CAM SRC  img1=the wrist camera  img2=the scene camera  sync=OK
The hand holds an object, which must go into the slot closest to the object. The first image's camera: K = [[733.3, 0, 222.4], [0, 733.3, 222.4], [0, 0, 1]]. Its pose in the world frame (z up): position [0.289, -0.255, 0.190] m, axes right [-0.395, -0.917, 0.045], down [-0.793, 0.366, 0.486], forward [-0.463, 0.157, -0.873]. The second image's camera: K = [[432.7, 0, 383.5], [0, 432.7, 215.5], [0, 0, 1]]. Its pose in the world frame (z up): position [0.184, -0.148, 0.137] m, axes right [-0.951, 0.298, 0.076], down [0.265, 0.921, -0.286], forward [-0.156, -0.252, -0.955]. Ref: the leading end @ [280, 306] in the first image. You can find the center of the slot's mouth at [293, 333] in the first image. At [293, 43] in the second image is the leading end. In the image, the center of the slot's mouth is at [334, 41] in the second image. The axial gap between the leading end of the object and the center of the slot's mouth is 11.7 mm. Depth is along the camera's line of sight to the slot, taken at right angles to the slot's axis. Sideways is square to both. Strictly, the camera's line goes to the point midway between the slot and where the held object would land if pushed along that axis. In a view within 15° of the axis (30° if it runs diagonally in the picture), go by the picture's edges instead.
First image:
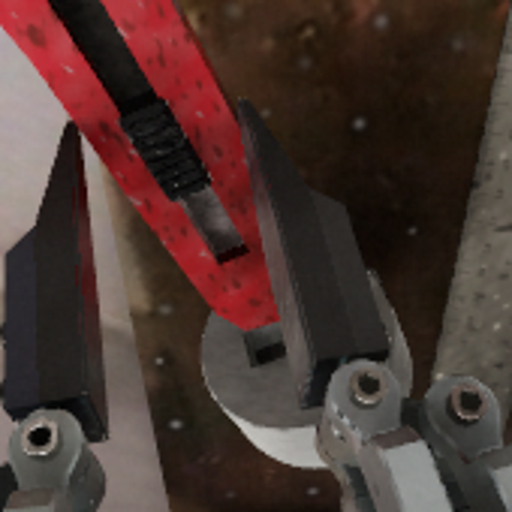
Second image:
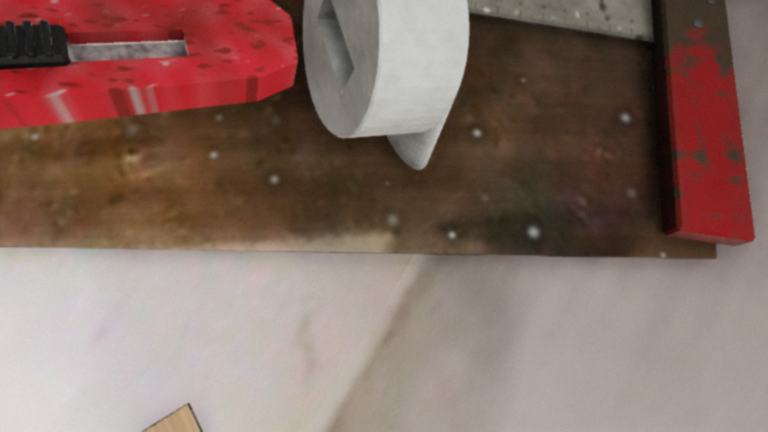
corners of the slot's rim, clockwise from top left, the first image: [242, 334], [334, 299], [347, 333], [250, 369]
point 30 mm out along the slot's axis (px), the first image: [257, 275]
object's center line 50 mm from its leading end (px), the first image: [203, 176]
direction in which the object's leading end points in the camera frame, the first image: [0.39, 0.64, 0.67]
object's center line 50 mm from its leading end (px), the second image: [84, 52]
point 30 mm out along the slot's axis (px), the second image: [226, 38]
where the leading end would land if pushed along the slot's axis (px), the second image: [332, 44]
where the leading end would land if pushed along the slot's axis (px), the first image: [293, 327]
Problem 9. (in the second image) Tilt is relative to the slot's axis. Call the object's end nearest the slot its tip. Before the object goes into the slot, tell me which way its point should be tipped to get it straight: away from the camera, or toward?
Away
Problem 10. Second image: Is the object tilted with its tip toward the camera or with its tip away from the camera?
It's tilted 3° with its tip toward the camera.
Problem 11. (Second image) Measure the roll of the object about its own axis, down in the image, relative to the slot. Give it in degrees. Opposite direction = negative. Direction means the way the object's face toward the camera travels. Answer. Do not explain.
-1
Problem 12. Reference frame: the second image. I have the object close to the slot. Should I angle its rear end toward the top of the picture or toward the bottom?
Top
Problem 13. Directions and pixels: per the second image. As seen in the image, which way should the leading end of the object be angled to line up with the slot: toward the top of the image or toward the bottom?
bottom
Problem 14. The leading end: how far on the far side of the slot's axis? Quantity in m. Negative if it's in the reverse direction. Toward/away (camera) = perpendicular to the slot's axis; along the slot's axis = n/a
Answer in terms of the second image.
0.002
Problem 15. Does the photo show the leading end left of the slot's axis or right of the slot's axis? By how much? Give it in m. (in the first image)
right, 0.001 m
